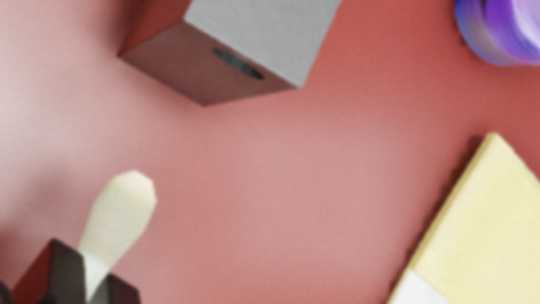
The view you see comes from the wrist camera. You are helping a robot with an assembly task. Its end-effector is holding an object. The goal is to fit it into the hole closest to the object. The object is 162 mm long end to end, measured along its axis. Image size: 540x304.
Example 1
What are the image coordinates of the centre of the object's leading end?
(143, 175)
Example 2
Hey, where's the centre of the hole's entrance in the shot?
(238, 64)
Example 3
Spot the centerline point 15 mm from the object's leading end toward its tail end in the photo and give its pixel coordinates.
(101, 245)
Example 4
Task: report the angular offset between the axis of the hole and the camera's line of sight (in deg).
74
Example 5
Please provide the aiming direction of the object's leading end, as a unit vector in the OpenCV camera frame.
[0.52, -0.83, 0.18]
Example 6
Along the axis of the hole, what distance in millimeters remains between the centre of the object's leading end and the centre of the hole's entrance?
27.0 mm
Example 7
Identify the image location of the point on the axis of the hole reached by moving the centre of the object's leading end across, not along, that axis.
(177, 190)
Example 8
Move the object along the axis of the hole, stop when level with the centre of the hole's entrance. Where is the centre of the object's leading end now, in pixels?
(204, 53)
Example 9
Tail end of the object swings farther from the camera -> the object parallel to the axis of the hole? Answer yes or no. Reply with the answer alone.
No
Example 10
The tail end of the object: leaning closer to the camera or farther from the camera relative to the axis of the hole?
Farther
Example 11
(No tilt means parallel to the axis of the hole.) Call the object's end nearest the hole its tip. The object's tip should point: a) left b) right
a
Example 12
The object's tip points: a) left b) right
b
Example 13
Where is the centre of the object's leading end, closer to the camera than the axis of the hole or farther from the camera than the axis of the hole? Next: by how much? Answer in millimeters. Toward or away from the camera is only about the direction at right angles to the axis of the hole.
4.2 mm farther
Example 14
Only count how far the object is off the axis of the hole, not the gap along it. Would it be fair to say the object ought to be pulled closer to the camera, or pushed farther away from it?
pulled
